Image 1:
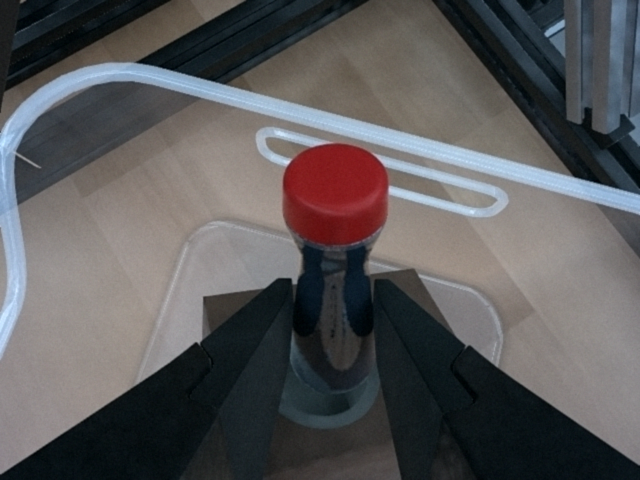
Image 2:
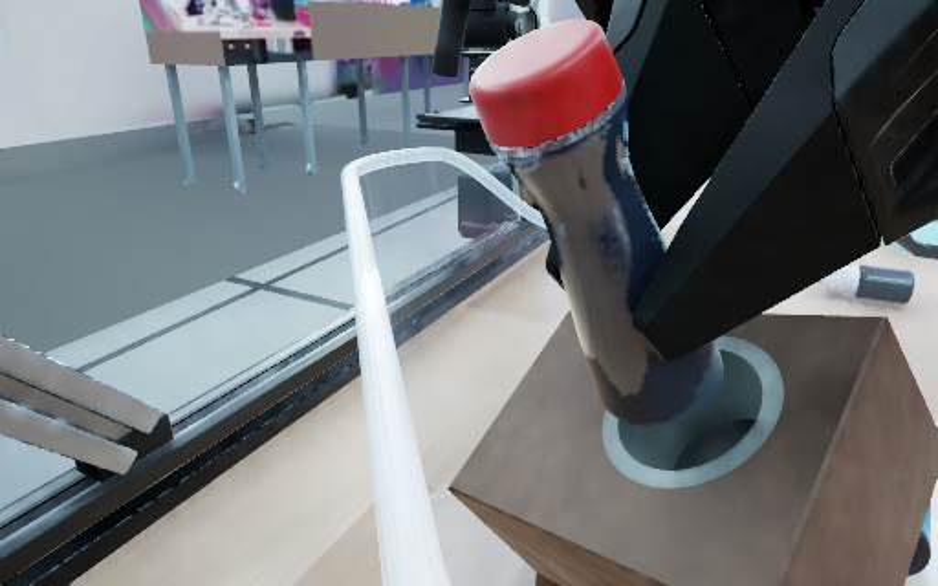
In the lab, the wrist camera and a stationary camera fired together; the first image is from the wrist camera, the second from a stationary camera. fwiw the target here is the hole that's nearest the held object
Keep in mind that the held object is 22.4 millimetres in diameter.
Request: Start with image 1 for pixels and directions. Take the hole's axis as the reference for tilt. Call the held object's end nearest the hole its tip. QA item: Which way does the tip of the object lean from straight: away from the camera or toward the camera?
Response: The tip leans 9° away from the camera.
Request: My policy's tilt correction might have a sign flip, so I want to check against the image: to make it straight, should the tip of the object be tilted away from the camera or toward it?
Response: The tip should be tilted toward the camera.
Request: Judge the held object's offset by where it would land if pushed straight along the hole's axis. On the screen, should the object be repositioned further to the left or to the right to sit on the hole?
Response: It should be repositioned further to the left.
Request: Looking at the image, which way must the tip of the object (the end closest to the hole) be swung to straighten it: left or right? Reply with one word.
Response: left
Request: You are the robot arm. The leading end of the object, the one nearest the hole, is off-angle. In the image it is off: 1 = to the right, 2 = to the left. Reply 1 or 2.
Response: 1
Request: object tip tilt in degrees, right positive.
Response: 8
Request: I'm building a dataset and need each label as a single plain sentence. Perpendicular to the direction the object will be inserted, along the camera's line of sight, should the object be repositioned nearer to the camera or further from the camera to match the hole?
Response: It should be repositioned nearer to the camera.
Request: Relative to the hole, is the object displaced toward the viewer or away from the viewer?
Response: Away from the viewer
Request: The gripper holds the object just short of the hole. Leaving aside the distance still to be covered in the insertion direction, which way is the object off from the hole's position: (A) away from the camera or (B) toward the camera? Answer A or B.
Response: A
